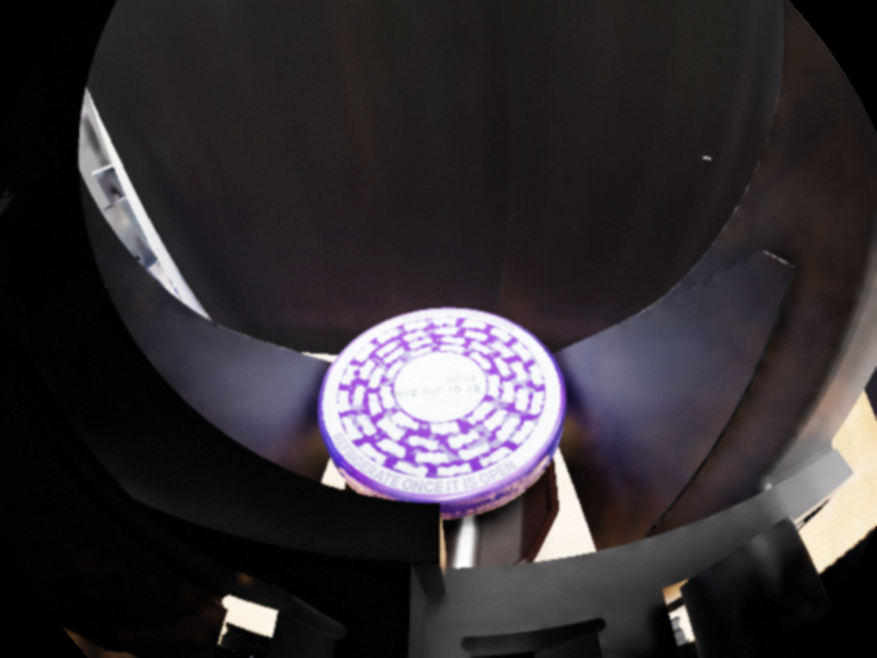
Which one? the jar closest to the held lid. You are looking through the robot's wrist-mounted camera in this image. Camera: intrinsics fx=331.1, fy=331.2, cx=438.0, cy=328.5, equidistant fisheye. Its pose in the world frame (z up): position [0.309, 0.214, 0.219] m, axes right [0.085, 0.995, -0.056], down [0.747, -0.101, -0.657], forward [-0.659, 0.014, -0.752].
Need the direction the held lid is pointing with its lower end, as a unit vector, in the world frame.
[0.17, 0.00, -0.99]
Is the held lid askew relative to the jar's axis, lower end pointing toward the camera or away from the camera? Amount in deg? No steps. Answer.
10° toward
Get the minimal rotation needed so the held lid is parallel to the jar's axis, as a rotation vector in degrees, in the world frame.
[0, 10, 0]
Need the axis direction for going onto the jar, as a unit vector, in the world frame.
[0.00, 0.00, -1.00]
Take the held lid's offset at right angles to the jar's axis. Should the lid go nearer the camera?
Yes
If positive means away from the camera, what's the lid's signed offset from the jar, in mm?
+22 mm
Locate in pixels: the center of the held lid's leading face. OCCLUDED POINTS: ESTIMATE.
(441, 403)
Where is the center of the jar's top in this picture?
(450, 487)
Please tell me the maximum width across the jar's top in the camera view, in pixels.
217
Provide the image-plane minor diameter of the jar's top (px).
201
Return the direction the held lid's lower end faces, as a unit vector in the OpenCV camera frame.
[0.07, 0.77, 0.63]
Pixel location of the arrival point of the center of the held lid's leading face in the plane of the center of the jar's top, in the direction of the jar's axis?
(443, 416)
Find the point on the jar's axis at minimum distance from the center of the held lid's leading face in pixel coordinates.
(449, 480)
